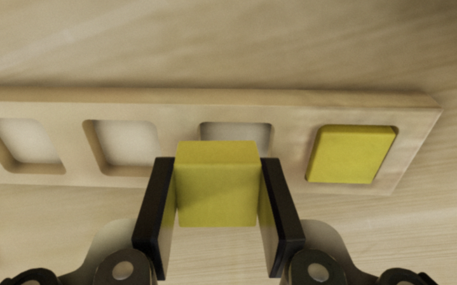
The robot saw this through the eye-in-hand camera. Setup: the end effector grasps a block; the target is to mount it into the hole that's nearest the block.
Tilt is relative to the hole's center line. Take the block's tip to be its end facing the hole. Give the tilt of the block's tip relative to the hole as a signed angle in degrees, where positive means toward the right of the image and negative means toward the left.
-3°

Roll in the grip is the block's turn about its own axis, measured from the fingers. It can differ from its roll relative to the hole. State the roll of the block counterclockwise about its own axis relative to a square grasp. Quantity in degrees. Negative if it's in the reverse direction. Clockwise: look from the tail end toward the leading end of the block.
1

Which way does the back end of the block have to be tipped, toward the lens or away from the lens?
Away from the lens

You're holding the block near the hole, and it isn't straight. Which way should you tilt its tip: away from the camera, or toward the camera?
toward

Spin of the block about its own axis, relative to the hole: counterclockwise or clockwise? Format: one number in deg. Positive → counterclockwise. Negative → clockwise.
-1

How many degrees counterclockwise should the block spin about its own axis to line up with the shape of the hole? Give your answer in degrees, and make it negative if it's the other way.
1

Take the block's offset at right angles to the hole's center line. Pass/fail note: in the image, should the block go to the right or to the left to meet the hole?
To the right

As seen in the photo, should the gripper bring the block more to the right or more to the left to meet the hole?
It should bring it more to the right.

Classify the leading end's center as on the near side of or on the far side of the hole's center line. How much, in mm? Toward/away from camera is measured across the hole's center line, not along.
2 mm to the near side

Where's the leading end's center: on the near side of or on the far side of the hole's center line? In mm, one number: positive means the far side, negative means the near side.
-2

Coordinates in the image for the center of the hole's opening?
[234, 153]

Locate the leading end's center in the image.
[217, 170]

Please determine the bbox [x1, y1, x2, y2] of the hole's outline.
[196, 121, 275, 181]

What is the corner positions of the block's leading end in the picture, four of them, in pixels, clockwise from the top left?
[178, 139], [255, 139], [251, 197], [183, 198]

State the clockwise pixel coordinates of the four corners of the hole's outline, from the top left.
[196, 121], [275, 123], [267, 181], [200, 179]

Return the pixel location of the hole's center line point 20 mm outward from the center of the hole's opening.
[234, 187]

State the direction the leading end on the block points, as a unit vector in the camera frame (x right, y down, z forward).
[-0.01, -0.49, 0.87]

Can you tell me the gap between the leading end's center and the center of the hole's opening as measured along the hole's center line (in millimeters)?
14

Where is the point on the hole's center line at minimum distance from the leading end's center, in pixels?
[234, 175]

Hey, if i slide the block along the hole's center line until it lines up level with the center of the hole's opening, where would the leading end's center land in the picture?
[218, 149]

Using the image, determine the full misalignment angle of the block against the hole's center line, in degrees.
11
